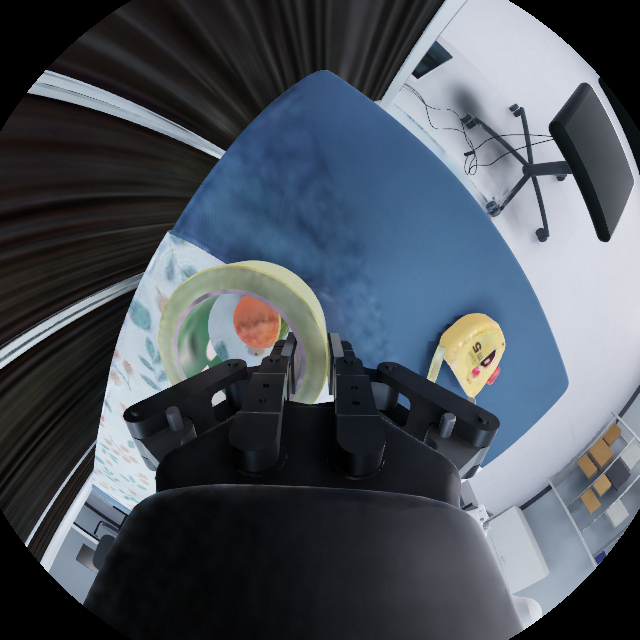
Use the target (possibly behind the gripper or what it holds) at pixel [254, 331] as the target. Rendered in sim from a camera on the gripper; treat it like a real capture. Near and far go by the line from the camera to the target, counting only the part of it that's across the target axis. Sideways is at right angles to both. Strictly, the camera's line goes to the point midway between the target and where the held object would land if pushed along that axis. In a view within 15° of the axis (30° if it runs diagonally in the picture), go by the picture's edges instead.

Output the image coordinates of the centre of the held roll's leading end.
(254, 332)
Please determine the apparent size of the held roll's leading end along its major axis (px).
139 px
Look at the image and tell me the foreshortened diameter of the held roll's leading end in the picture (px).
128 px
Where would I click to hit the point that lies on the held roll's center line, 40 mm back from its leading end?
(238, 354)
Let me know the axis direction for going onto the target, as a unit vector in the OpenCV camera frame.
[0.01, -0.38, 0.92]
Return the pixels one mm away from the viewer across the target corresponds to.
1.1
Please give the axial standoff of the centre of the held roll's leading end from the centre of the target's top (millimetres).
8.0 mm
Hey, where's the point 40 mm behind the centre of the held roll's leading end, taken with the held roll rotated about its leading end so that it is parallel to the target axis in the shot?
(239, 361)
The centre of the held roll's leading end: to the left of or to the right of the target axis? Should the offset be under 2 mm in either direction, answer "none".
none
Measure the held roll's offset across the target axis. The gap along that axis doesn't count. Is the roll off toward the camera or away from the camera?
toward the camera
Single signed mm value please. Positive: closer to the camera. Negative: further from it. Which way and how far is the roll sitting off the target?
3.5
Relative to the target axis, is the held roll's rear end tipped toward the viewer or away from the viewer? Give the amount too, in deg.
toward, 6 degrees
